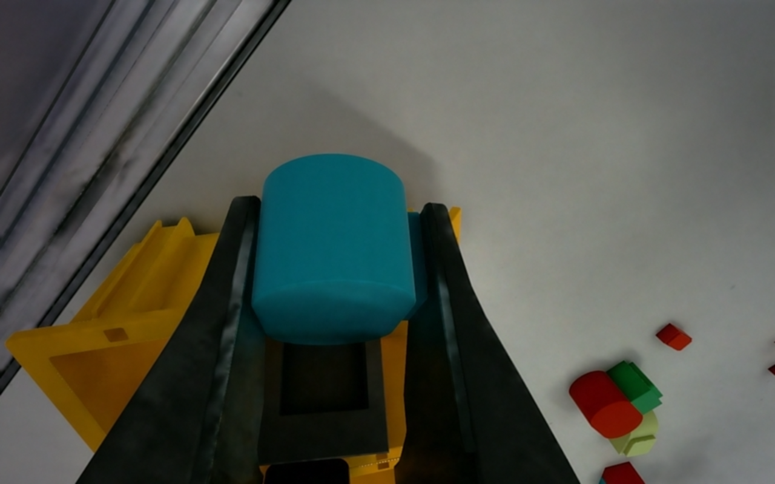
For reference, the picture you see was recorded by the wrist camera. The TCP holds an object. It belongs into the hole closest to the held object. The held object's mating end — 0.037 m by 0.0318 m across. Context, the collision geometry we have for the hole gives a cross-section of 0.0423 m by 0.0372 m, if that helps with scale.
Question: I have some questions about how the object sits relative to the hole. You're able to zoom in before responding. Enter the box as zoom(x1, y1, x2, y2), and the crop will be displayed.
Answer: zoom(150, 150, 470, 470)
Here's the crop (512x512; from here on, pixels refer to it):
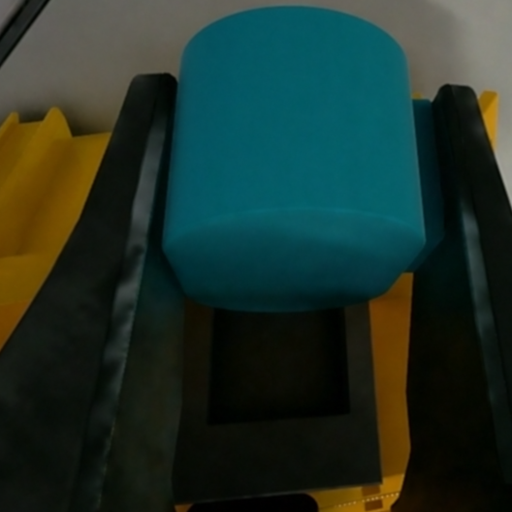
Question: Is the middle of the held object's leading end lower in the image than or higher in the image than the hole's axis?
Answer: Higher
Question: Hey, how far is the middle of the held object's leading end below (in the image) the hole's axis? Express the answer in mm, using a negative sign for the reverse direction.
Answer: -13.1
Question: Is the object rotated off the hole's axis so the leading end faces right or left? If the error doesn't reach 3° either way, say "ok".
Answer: ok
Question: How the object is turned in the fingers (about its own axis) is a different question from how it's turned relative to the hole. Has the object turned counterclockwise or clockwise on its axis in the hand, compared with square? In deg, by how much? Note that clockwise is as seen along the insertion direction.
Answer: 1° counterclockwise
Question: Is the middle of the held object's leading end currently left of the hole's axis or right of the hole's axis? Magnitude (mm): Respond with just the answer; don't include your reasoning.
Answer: 1.8 mm left
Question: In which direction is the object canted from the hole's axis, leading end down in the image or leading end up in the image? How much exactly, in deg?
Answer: 3° up
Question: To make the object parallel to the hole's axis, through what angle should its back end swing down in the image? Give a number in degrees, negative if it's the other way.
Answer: -3
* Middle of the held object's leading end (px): [287, 241]
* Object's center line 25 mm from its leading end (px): [292, 202]
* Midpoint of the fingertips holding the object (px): [309, 121]
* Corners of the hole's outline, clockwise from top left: [212, 297], [343, 292], [350, 413], [206, 424]
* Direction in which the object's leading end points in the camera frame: [-0.17, 0.44, 0.88]
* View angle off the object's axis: 17°
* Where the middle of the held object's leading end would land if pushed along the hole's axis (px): [277, 311]
